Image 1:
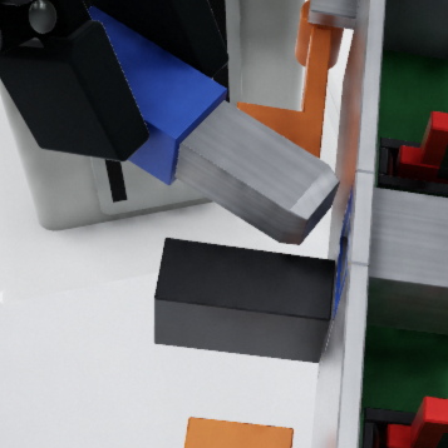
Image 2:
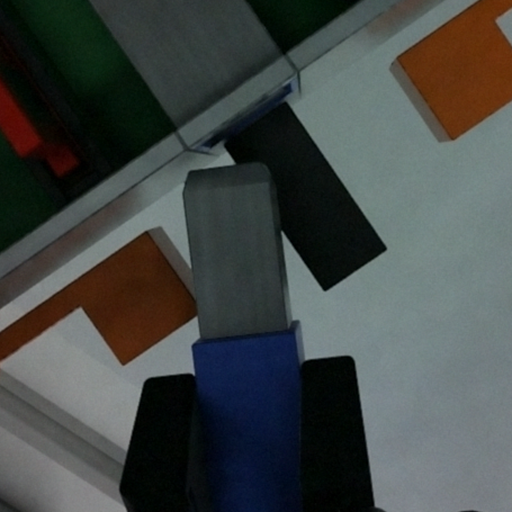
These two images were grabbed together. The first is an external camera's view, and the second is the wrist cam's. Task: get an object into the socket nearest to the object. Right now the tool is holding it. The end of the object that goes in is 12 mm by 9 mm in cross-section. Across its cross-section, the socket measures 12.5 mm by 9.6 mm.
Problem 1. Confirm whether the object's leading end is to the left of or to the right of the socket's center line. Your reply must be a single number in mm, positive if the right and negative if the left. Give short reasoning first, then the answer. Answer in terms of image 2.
Leading end at [227, 167], socket at [248, 116]
Gap along the axis ≈ 4.2 mm
Pushed straight in, it lands at [210, 142]
Its miss has a component of 45.8 px to the left
Scale that way ≈ 7.16 px/mm
Offset = 45.8 / 7.16 = 6.4 mm
Answer: -6.4

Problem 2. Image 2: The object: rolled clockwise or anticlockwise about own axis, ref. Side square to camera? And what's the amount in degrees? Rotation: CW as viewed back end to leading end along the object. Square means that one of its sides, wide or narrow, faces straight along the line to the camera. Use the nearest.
anticlockwise, 8°

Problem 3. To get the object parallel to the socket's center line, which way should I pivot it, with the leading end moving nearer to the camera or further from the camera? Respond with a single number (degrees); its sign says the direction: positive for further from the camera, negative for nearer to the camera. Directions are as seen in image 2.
-2
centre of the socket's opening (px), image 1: [343, 252]
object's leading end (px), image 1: [320, 213]
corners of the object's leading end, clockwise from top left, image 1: [343, 177], [332, 207], [297, 250], [306, 221]
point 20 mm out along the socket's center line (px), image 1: [213, 234]
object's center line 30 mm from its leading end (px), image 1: [162, 115]
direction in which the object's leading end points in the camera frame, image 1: [0.85, 0.53, -0.06]
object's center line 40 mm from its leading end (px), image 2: [263, 452]
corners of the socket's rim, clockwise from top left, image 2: [205, 141], [286, 85], [288, 93], [214, 144]
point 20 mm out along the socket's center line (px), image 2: [329, 234]
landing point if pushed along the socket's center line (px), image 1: [346, 217]

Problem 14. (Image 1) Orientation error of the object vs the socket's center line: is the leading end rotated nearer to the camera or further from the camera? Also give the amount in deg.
nearer, 14°
